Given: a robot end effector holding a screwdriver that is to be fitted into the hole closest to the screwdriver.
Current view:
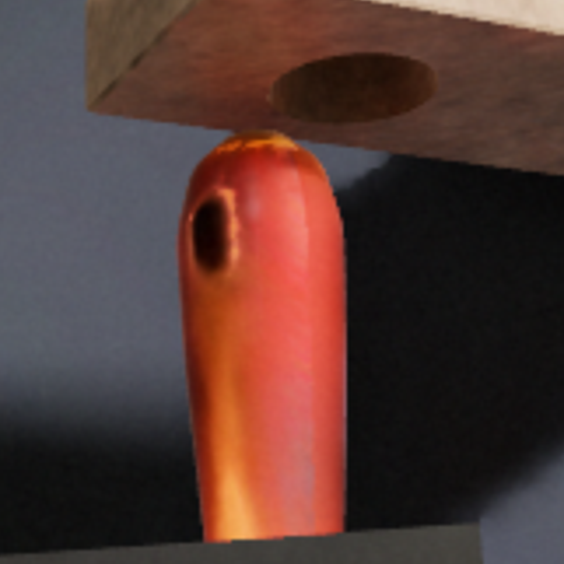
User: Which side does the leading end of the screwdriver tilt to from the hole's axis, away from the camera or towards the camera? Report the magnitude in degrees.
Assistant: towards, 6°
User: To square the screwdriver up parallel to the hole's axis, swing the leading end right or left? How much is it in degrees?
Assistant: 0°
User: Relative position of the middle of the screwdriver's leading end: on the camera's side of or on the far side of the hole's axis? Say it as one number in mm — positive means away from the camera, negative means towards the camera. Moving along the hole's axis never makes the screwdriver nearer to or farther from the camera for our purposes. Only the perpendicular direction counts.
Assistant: +1.1
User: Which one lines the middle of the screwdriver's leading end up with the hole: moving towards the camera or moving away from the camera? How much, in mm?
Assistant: towards, 1.1 mm
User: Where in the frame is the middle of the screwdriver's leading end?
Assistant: (255, 138)
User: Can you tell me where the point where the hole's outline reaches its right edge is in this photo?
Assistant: (439, 83)
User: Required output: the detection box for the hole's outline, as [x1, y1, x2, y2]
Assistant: [268, 53, 439, 124]
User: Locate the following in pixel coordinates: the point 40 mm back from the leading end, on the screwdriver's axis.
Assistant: (271, 471)
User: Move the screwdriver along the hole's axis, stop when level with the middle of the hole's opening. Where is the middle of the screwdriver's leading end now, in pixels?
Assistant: (253, 101)
